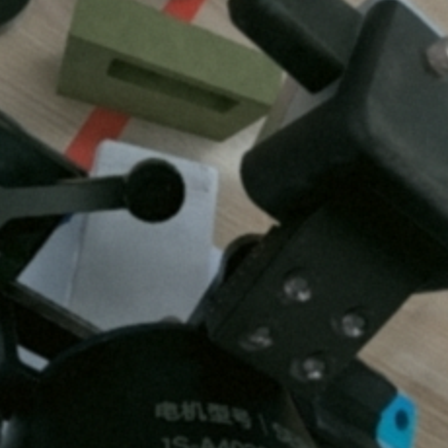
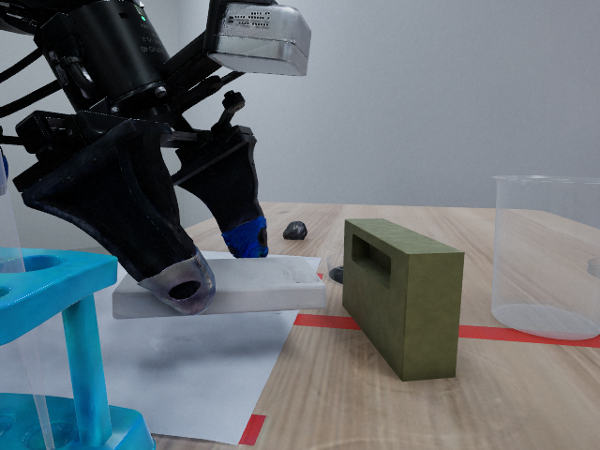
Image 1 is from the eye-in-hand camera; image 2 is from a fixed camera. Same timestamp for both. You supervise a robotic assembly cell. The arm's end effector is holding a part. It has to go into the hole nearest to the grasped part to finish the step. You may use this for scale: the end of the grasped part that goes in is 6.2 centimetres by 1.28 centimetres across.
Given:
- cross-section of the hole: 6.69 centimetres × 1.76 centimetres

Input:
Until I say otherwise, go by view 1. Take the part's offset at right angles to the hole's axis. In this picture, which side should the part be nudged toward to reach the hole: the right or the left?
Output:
It should be nudged toward the right.
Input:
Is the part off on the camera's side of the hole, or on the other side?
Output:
the other side
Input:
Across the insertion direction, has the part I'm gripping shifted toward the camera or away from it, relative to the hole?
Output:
It has shifted away from the camera.
